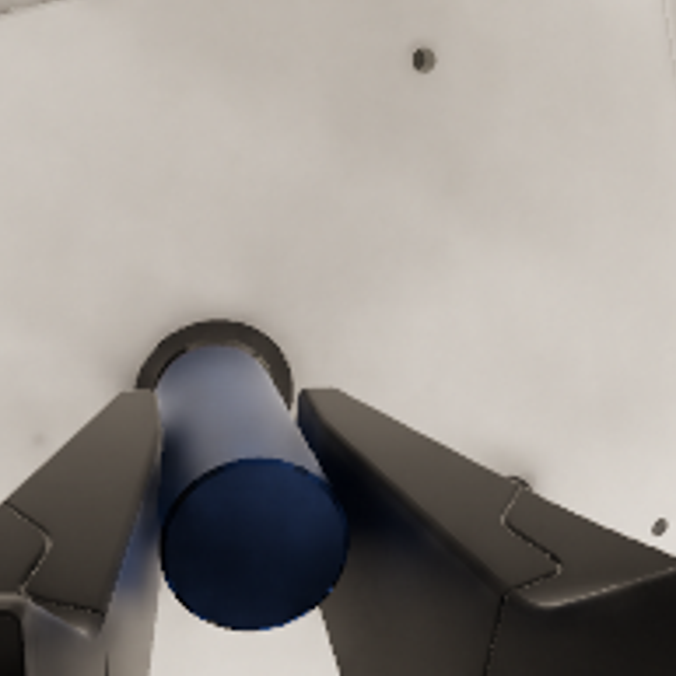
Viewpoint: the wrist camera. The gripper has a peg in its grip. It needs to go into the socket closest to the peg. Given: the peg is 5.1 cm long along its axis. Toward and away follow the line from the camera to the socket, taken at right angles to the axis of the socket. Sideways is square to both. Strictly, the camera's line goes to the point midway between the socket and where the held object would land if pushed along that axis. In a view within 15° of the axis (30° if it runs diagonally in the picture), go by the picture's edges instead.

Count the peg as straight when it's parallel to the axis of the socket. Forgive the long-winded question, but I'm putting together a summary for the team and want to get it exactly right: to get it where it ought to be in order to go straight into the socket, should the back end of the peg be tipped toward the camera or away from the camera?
Away
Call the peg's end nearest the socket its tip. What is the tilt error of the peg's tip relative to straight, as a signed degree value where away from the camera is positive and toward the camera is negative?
+8°
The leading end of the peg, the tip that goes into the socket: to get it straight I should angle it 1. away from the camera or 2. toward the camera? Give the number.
2
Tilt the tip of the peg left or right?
Left
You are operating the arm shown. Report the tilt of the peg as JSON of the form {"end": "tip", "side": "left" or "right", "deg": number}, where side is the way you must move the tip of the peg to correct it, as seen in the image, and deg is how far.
{"end": "tip", "side": "left", "deg": 2}
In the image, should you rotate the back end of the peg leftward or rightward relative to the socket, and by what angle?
Rightward, 2°
